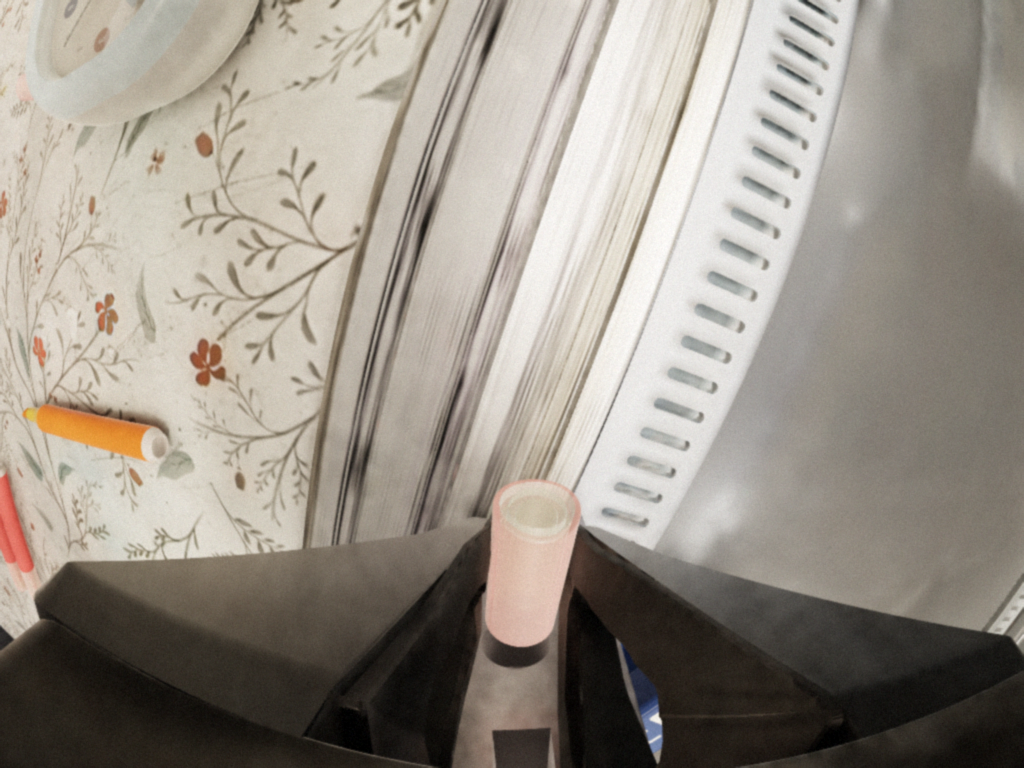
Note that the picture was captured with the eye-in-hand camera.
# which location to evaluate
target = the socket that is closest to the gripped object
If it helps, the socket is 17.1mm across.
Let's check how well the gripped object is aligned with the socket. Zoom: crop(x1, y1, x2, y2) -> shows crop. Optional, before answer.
crop(330, 318, 780, 768)
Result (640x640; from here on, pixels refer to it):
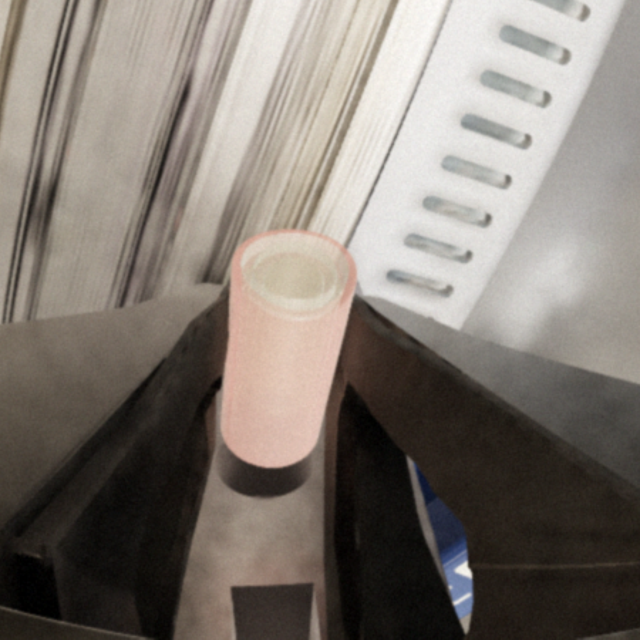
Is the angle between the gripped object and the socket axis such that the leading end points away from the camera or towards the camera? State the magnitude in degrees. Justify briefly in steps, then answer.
If it were straight, the gripped object would be seen about 44° from end-on
It's seen about 32° from end-on
Its rear end leans 44 - 32 = 12° towards the camera, so its leading end points away from the camera
=> Away, 12°
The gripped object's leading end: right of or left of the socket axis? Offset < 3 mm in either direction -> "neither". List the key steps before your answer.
Leading end at x=270, y=426, socket at x=264, y=460
Gap along the axis ≈ 15.8 mm
Pushed straight in, it lands at x=270, y=488
Its miss has a component of 5.7 px right
Scale that way ≈ 5.91 px/mm
Offset = 5.7 / 5.91 = 1.0 mm
=> neither
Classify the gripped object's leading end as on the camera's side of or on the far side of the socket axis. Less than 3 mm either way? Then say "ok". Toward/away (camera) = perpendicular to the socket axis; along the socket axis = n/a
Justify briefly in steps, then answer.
Leading end at x=270, y=426, socket at x=264, y=460
Gap along the axis ≈ 15.8 mm
Pushed straight in, it lands at x=270, y=488
Its miss has a component of 27.8 px towards the camera
Scale that way ≈ 4.31 px/mm
Offset = 27.8 / 4.31 = 6.5 mm
=> Camera's side
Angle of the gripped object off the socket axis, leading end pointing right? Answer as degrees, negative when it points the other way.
-5
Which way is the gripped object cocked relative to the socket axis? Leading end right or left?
Left
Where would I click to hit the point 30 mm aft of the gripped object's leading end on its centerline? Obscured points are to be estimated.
x=291, y=297
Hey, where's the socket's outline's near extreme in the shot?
x=265, y=498
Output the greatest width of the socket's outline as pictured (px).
99 px
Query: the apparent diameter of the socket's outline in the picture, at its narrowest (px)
71 px
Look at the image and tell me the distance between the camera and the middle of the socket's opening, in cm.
12.2 cm
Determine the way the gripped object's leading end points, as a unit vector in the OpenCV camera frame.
[-0.07, 0.86, 0.50]
